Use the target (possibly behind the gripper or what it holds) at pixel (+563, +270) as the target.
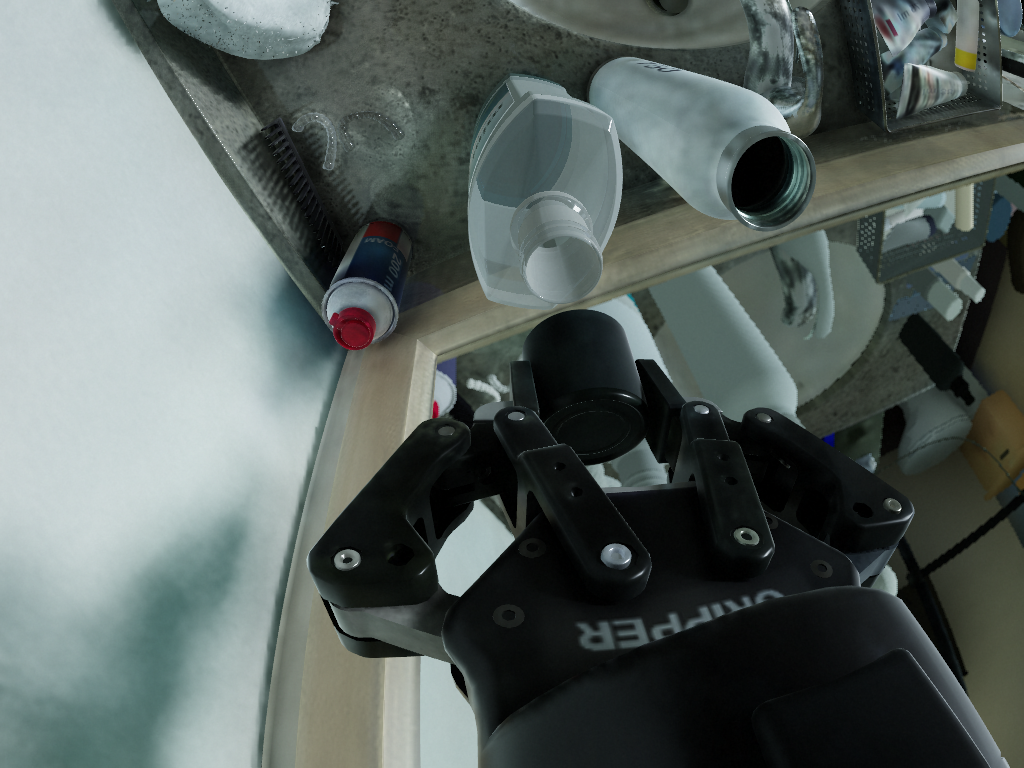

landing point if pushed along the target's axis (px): x=562, y=304
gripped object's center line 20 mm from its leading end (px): x=582, y=388
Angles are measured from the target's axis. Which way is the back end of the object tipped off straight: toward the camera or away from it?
The back end is tipped away from the camera.
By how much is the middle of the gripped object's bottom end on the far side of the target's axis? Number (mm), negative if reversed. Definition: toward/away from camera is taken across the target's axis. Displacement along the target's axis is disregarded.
16.3
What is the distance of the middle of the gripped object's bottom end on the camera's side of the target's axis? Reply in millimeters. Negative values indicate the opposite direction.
-16.3
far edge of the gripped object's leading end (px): x=585, y=384
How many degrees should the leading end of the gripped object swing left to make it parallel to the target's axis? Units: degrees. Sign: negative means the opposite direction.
2
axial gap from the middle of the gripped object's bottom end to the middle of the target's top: 32.7 mm
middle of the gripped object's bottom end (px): x=575, y=349
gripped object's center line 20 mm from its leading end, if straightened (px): x=584, y=384
